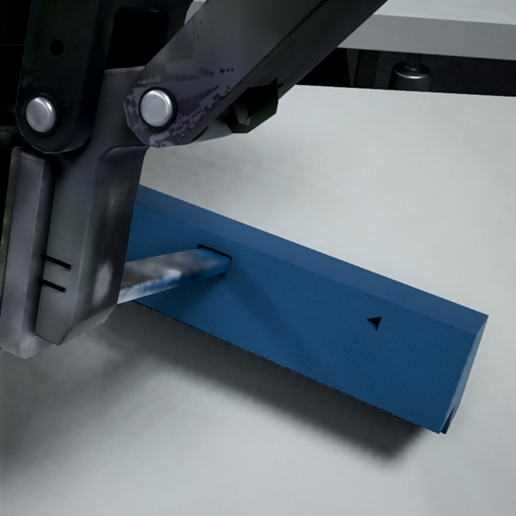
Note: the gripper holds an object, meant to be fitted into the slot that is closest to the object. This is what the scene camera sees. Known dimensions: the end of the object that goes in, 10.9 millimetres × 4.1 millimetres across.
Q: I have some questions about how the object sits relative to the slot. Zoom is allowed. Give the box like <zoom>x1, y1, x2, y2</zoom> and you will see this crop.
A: <zoom>160, 210, 270, 320</zoom>
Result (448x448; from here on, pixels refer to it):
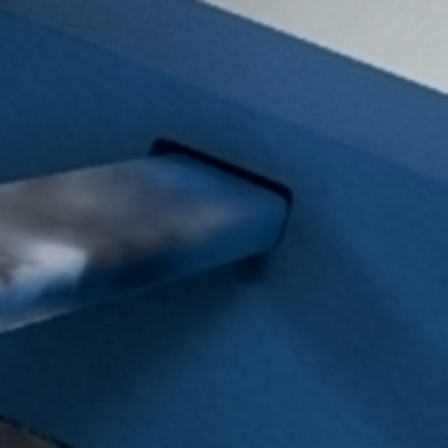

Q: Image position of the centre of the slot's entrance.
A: [215, 194]

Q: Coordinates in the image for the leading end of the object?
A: [226, 199]

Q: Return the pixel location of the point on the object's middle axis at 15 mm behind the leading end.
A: [127, 226]

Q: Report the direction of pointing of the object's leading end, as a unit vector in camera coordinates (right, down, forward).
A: [0.39, -0.12, 0.91]

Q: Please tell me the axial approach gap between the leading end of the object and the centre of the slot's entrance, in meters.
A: 0.0017 m

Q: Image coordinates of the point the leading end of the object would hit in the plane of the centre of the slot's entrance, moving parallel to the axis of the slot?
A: [237, 196]

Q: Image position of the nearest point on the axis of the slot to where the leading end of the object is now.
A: [204, 196]

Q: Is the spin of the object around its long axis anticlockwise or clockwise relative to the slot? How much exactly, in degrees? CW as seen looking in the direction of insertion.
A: clockwise, 1.1 degrees

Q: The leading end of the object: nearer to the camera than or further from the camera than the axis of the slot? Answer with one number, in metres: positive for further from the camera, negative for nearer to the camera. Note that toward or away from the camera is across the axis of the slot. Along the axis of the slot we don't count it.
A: -0.0017

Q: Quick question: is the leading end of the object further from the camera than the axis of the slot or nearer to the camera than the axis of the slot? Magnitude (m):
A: nearer, 0.0017 m

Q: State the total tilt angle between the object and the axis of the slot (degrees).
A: 0.9 degrees
